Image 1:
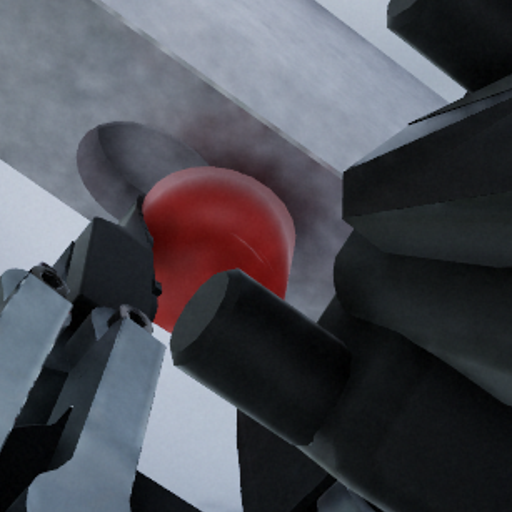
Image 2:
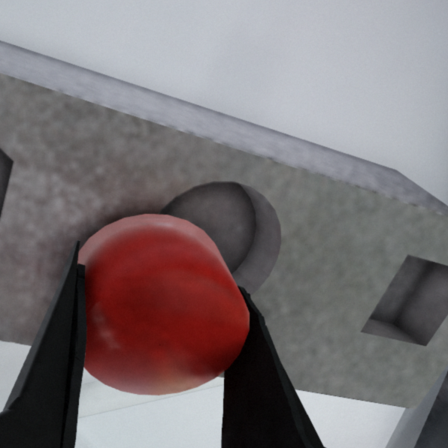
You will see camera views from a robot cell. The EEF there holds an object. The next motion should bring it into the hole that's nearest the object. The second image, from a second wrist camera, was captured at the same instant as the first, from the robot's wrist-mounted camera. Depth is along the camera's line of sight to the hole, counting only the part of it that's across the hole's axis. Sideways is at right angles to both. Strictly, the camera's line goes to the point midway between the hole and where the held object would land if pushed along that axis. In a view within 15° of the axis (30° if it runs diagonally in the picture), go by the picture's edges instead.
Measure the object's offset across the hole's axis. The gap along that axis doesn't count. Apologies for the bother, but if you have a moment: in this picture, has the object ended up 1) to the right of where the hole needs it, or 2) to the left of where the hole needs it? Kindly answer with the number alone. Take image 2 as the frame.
2

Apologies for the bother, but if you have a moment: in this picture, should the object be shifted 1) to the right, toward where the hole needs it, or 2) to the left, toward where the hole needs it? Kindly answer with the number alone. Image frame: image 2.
1

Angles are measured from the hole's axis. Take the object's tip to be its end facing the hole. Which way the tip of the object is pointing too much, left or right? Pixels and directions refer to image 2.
It points too much to the right.

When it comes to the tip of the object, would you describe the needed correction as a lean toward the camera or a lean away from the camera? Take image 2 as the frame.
Away

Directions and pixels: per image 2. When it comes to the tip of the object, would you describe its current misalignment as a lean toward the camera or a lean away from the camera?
Toward
